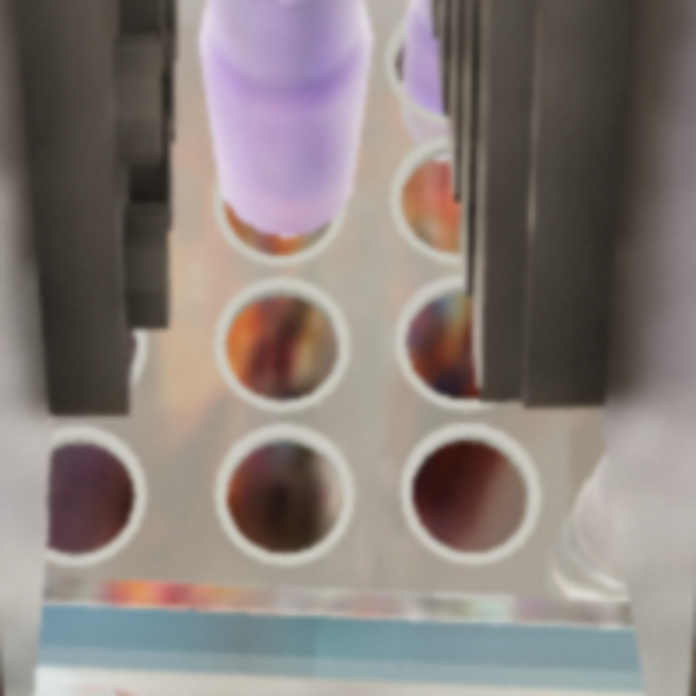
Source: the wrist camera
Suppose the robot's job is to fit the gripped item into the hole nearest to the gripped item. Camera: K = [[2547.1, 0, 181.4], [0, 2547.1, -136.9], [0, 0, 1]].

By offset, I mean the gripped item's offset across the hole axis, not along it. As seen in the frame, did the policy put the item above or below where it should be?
Below
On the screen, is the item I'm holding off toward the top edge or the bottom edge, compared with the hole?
bottom
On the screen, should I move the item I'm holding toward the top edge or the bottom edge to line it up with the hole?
top
